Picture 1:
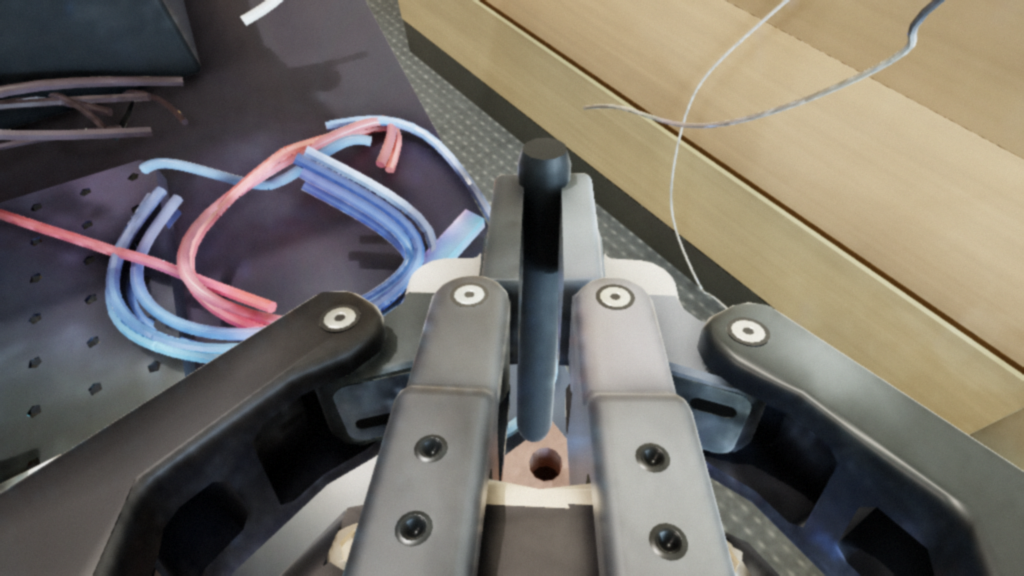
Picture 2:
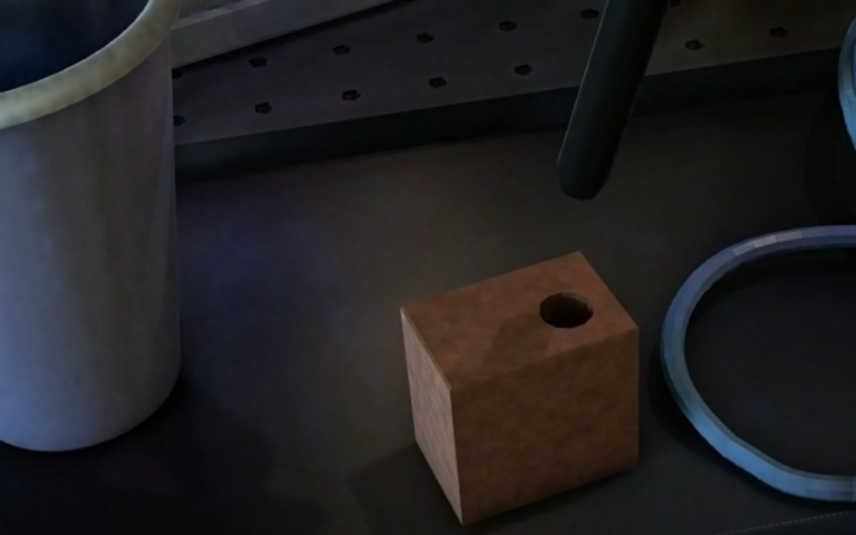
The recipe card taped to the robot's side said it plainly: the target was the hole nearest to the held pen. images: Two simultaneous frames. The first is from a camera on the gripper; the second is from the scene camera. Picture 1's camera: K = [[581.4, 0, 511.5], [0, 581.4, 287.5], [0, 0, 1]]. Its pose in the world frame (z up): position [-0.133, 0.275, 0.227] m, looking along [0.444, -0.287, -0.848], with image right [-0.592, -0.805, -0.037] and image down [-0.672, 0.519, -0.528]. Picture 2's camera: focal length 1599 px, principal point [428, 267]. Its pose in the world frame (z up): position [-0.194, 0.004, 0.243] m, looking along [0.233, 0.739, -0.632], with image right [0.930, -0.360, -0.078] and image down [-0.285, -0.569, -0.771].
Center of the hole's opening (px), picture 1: [545, 463]
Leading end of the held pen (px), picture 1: [533, 429]
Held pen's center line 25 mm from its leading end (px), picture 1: [535, 379]
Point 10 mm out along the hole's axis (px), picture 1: [546, 455]
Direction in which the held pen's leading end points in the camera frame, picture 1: [0.00, 0.74, 0.68]
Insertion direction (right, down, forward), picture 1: [0.04, 0.53, 0.85]
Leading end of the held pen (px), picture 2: [578, 185]
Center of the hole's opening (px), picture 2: [566, 310]
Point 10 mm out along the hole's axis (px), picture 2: [565, 273]
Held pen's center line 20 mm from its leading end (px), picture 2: [603, 109]
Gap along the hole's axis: 30.2 mm
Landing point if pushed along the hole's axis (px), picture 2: [581, 299]
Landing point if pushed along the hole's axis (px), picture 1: [534, 457]

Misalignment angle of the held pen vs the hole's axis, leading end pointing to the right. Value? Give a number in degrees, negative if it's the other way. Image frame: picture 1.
-1

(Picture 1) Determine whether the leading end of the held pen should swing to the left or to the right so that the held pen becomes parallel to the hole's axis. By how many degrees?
1° right

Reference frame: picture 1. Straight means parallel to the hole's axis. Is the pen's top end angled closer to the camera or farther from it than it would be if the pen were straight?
It's angled farther from the camera.

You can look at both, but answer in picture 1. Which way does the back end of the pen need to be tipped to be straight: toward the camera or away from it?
The back end needs to be tipped toward the camera.

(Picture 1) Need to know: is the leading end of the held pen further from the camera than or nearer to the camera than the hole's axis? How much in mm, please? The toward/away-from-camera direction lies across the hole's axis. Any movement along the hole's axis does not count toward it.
2.2 mm further

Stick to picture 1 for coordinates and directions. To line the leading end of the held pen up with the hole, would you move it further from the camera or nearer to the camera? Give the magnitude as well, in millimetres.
2.2 mm nearer
